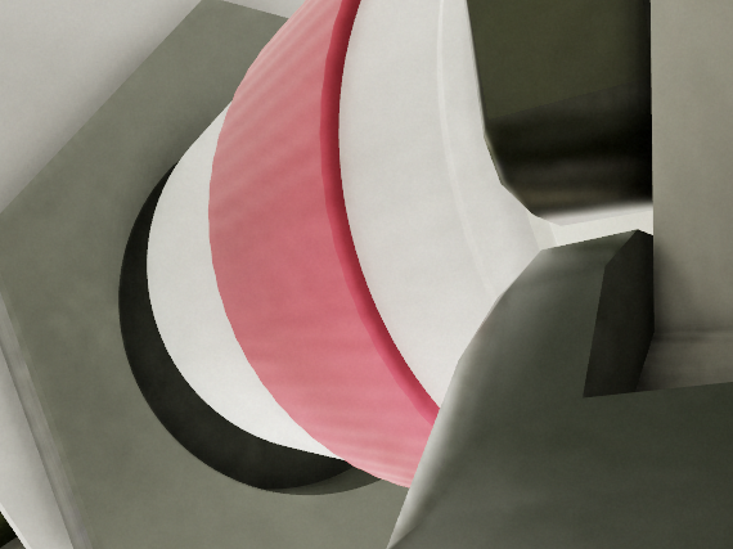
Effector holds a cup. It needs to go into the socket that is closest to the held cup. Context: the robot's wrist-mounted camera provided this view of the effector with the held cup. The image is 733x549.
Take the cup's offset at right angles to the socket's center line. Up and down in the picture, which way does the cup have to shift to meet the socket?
Down
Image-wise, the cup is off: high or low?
High
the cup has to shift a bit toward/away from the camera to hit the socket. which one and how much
toward, 3.1 mm
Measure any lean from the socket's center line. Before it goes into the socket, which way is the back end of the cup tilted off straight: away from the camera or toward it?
The back end is tilted 2.7° away from the camera.
